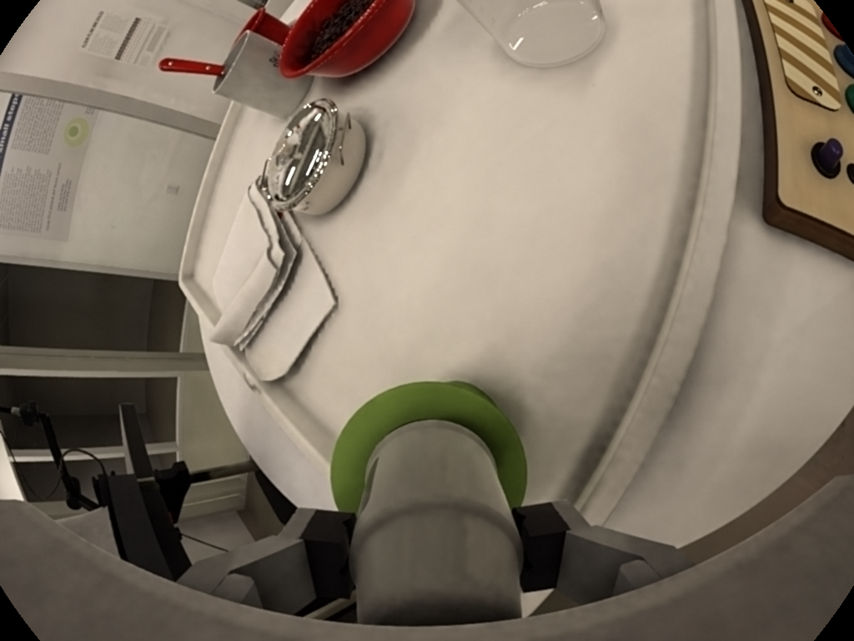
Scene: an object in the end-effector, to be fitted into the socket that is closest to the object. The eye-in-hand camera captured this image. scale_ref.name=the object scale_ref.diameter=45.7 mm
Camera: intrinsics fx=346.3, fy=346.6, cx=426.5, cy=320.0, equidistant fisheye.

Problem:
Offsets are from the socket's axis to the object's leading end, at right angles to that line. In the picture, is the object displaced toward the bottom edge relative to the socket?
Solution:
No

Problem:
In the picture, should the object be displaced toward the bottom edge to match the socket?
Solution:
Yes

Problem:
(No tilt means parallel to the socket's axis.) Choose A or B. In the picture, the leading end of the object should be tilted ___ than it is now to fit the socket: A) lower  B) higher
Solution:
A

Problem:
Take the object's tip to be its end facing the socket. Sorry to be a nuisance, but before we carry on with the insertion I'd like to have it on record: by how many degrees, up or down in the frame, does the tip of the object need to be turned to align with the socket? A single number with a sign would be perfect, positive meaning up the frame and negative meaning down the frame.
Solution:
-12°

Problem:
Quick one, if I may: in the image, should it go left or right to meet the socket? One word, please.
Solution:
left

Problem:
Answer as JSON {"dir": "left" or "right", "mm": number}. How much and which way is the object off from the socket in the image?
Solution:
{"dir": "right", "mm": 0.8}
